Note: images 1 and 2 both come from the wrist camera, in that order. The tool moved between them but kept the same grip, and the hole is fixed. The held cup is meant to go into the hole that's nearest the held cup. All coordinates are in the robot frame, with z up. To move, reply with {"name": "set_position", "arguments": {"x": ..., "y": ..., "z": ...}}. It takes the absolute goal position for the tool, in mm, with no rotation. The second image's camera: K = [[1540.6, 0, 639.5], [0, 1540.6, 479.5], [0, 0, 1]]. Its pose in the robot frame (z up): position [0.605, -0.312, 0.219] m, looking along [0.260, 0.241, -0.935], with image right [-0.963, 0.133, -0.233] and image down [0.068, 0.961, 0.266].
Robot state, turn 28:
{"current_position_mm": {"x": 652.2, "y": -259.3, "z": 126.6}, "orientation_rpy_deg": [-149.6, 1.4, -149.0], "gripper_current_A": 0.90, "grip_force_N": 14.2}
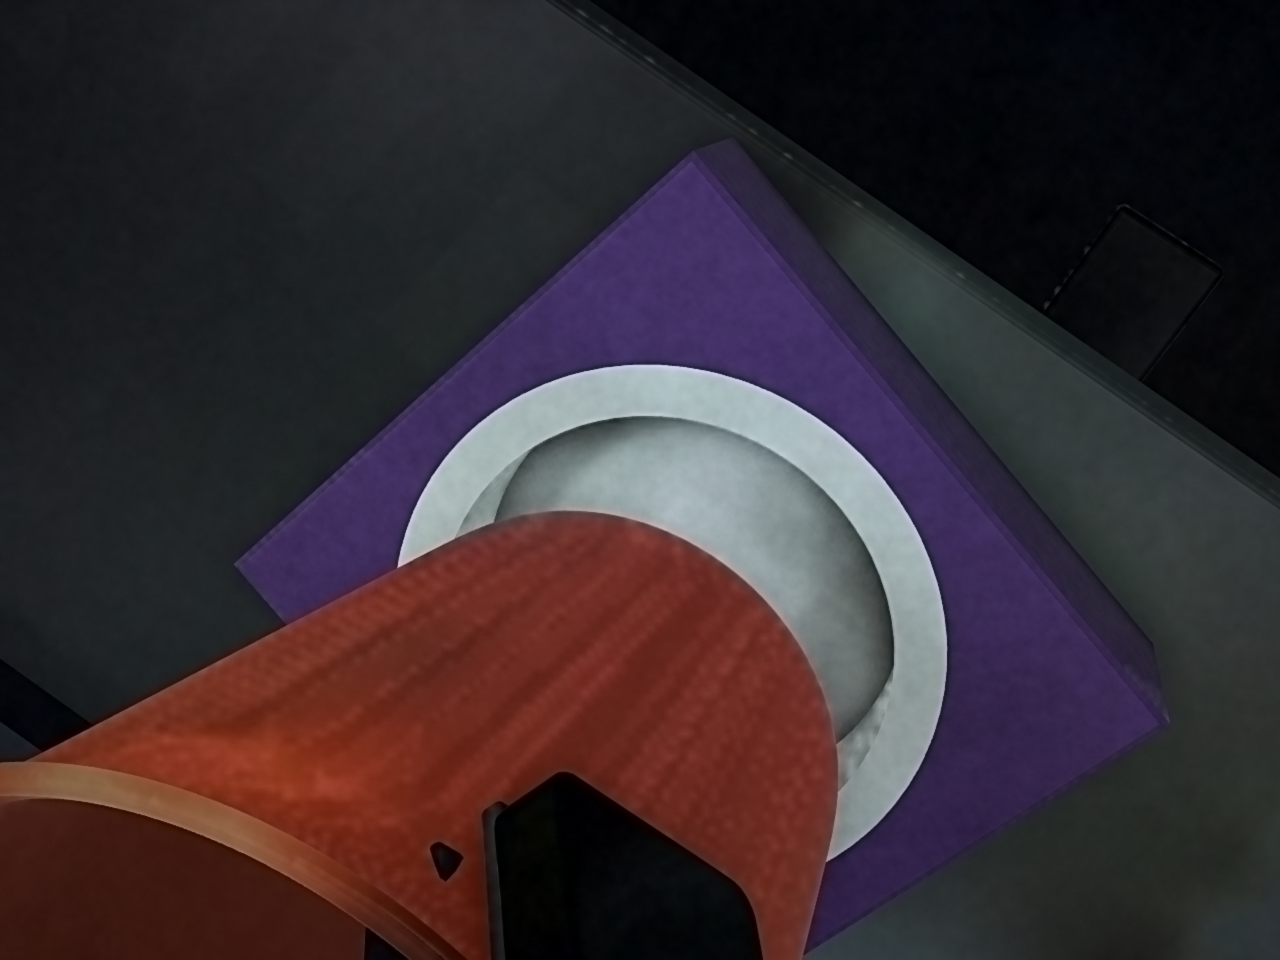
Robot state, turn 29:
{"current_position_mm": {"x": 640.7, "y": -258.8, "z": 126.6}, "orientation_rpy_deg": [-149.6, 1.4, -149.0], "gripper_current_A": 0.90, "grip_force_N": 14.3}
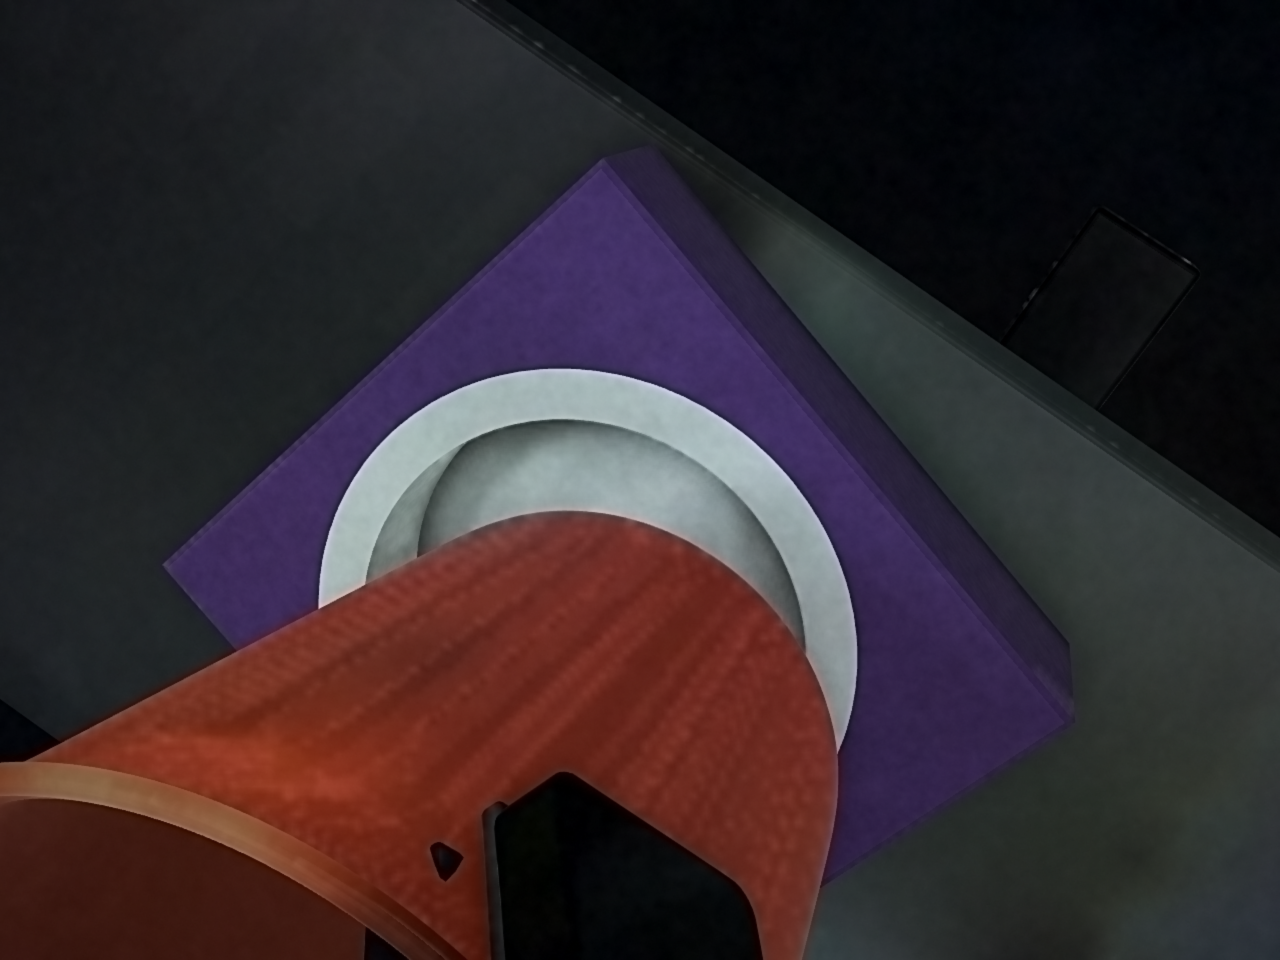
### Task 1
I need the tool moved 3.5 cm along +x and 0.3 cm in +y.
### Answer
{"name": "set_position", "arguments": {"x": 675.7, "y": -255.8, "z": 126.6}}
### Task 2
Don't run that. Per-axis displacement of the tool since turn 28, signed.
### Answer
{"x": -11.5, "y": 0.5, "z": 0.0}
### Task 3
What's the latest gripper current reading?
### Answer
0.90 A
